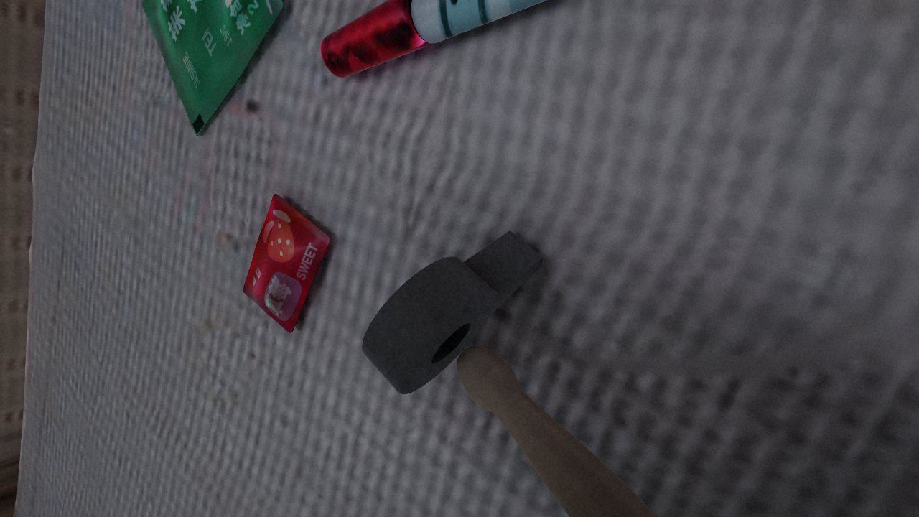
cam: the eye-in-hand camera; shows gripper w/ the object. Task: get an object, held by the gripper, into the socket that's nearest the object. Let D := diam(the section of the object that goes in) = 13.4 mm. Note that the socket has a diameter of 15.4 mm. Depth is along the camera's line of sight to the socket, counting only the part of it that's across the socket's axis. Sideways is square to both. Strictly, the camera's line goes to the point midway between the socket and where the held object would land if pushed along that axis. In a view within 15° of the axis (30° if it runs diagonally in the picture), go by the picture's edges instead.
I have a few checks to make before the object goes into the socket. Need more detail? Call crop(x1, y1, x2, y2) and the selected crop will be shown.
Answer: crop(380, 277, 620, 517)
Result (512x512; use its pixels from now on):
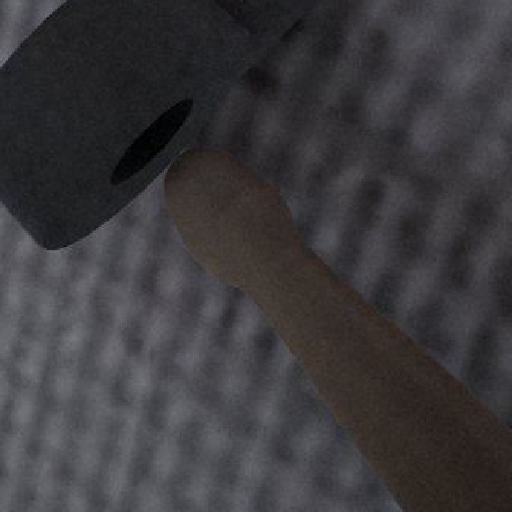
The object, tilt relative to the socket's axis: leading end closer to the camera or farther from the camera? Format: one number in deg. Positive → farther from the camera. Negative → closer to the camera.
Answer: 3
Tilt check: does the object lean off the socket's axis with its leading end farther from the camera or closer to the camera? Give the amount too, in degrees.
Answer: 3° farther
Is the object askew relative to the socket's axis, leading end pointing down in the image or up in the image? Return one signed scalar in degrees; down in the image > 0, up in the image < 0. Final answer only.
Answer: -3
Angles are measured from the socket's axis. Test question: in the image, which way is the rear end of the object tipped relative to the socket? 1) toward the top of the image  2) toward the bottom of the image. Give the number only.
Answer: 2
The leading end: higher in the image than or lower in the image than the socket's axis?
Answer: higher
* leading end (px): (178, 158)
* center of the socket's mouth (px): (152, 142)
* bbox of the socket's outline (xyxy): [109, 98, 192, 185]
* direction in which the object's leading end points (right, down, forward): [-0.65, -0.64, 0.40]
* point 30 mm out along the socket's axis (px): (324, 313)
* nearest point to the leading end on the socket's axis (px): (173, 163)
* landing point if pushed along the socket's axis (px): (156, 137)
